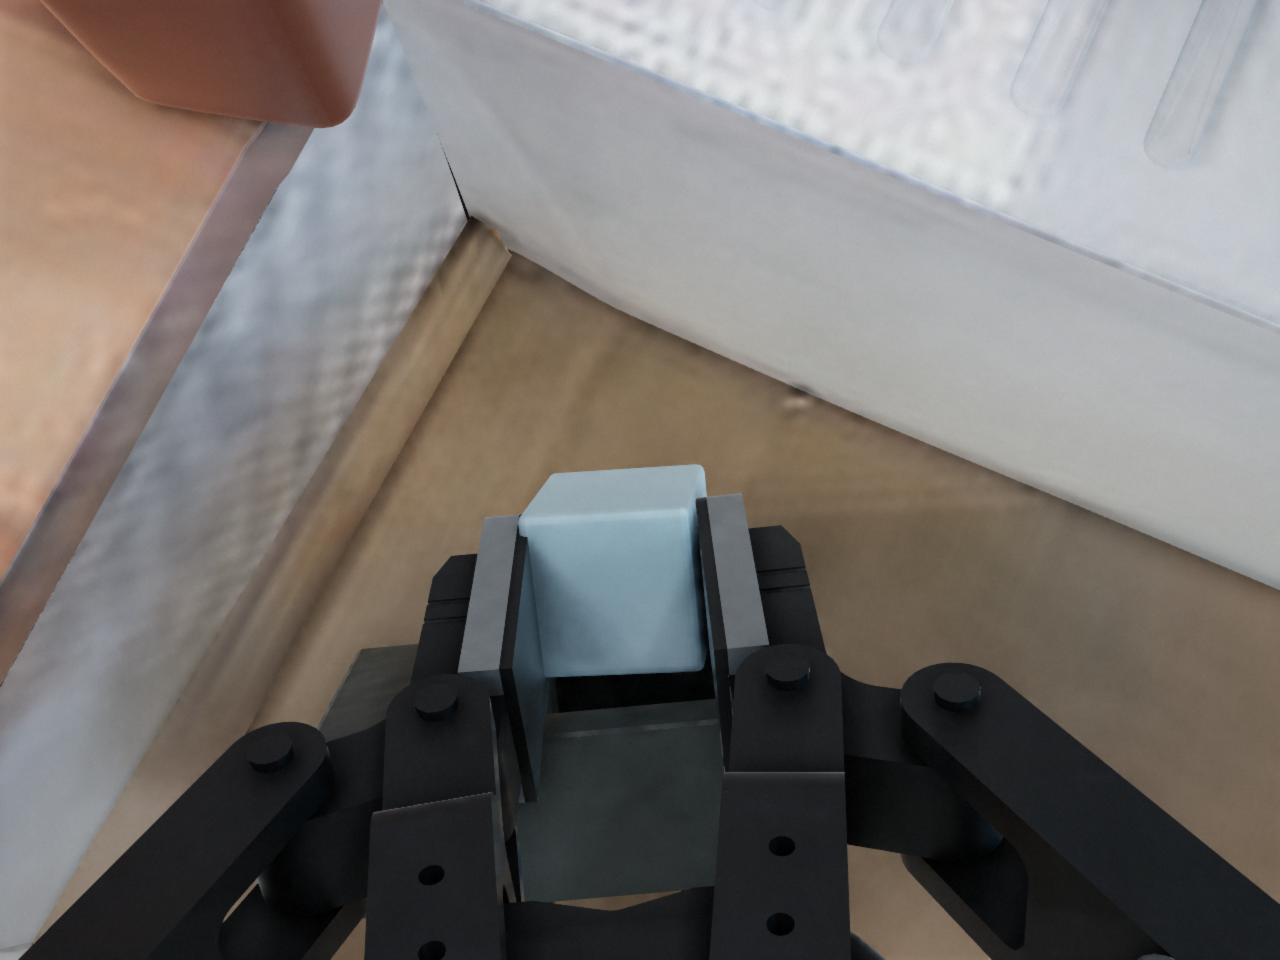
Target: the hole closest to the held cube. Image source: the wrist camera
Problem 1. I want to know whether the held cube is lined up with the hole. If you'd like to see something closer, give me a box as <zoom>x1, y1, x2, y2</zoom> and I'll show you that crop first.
<zoom>400, 460, 750, 810</zoom>
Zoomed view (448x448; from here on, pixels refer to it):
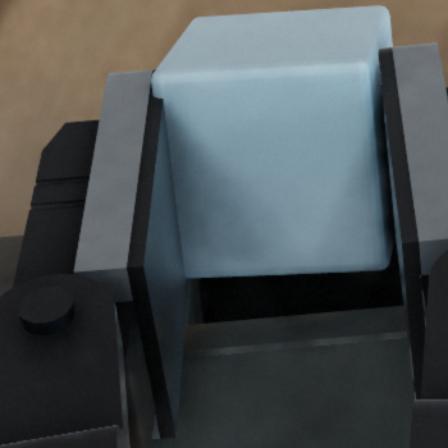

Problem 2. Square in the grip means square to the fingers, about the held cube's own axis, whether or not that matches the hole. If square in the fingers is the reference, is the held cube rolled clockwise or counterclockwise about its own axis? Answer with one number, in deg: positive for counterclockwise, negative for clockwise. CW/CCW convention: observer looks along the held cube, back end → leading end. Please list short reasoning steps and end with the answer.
Across its leading end, its midline runs from [195, 240] to [399, 231]
Square in the fingers, that would run from [193, 245] to [399, 227]
So it's rolled about 7° clockwise
=> -7

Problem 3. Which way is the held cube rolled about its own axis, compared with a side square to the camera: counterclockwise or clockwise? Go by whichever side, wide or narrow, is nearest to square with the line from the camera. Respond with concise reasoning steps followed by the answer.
Across its leading end, its midline runs from [195, 240] to [399, 231]
Square to the camera, that would run from [193, 247] to [398, 225]
So it's rolled about 10° clockwise
=> Clockwise

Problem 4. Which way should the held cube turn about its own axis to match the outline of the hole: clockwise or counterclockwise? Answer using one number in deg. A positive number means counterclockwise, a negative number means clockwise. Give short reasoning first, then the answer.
Across its leading end, its midline runs from [195, 240] to [399, 231]
Matched to the hole, that would run from [193, 246] to [399, 226]
So it's rolled about 8° clockwise
=> 8

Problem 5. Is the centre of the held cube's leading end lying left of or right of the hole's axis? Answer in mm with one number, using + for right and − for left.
0.3

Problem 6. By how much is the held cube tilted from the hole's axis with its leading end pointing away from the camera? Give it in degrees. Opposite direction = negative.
0

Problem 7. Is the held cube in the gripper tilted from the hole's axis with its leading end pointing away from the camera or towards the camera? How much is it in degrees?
0°

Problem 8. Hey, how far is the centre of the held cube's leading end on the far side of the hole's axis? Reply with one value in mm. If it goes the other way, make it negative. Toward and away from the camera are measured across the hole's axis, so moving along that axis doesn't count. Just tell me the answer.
-3.3

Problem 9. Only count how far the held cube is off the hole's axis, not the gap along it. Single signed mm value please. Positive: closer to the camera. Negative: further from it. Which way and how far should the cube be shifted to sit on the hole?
-3.3

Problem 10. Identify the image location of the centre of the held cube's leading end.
[296, 236]

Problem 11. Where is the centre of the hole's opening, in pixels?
[297, 269]

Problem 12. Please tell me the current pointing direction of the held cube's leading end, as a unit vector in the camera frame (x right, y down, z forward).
[0.10, 0.96, 0.25]

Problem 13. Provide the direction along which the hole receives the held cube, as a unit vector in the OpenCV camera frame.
[0.10, 0.96, 0.25]

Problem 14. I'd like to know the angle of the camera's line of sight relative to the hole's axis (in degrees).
68°

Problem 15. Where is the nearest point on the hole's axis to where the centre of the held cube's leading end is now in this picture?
[292, 226]

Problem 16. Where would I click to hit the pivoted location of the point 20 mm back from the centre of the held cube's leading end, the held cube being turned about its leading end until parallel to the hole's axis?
[278, 70]

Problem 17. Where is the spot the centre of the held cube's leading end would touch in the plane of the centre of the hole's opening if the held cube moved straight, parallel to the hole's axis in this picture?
[300, 280]

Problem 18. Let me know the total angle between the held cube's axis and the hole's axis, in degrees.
0°
